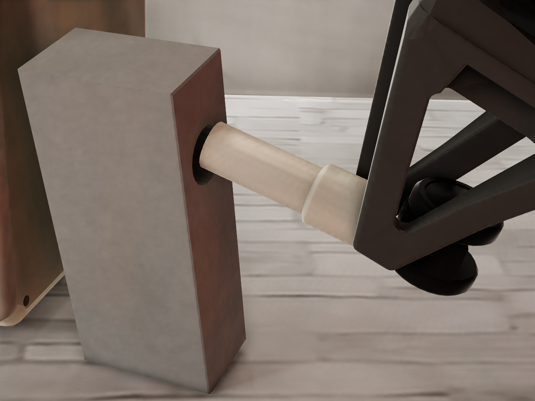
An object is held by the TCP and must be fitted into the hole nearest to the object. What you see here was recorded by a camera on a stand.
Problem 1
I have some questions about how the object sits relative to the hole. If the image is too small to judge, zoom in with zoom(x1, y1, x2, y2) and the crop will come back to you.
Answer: zoom(130, 0, 420, 290)
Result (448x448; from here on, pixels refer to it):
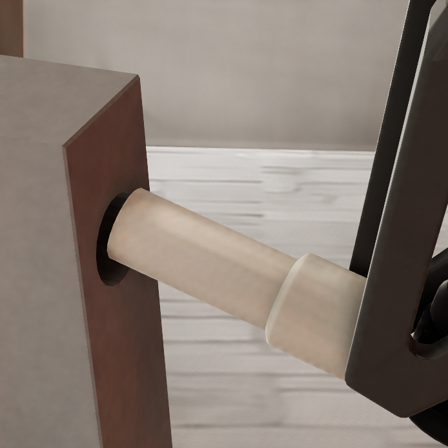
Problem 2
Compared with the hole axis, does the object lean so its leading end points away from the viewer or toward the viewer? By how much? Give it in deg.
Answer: Toward, 11 degrees
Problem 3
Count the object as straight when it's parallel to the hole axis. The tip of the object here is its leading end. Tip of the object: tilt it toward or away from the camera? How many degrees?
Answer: Away, 11°
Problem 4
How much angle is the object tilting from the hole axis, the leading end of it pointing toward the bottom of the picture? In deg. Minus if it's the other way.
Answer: -14
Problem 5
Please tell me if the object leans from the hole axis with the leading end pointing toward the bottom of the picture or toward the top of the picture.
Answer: Up
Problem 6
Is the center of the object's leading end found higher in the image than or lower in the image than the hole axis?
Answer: Higher
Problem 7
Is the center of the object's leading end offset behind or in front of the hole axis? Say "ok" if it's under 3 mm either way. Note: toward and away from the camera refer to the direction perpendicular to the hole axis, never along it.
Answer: In front
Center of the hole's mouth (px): x=118, y=239
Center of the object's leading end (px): x=124, y=222
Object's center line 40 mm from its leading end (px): x=301, y=304
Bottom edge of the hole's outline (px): x=109, y=286
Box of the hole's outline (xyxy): [96, 192, 139, 286]
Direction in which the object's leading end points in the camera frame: [-0.89, -0.42, 0.16]
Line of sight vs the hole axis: 65 degrees
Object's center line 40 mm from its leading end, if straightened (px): x=309, y=256
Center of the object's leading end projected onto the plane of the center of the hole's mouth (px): x=108, y=219
